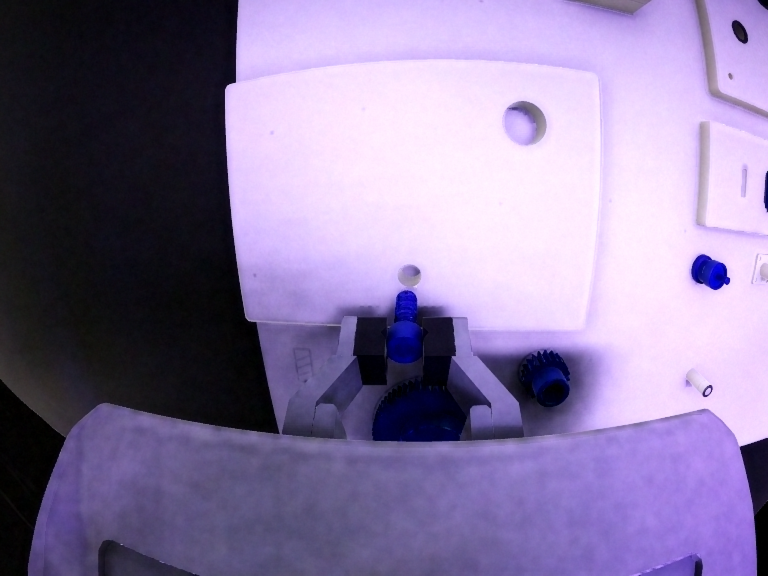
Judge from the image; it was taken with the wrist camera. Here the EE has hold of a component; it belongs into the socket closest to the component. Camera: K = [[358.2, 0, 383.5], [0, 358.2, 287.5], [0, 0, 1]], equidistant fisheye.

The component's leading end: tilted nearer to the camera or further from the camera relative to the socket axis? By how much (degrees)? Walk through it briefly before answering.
If it were straight, the component would be seen about 21° from end-on
It's seen about 37° from end-on
Its back end leans 37 - 21 = 16° further from the camera, so its leading end points nearer to the camera
Answer: Nearer, 16°

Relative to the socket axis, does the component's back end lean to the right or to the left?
Right

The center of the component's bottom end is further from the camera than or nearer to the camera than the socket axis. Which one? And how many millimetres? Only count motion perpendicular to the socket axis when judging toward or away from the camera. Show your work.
Leading end at (406, 298), socket at (409, 275)
Gap along the axis ≈ 2.1 mm
Pushed straight in, it lands at (407, 297)
Its miss has a component of 21.1 px further from the camera
Scale that way ≈ 2.42 px/mm
Offset = 21.1 / 2.42 = 8.7 mm
Answer: Further, 8.7 mm
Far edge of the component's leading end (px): (404, 307)
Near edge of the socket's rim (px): (411, 264)
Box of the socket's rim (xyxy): [398, 264, 421, 286]
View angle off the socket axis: 17°
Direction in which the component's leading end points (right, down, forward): [0.07, -0.58, 0.81]
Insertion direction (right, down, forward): [0.13, -0.32, 0.94]
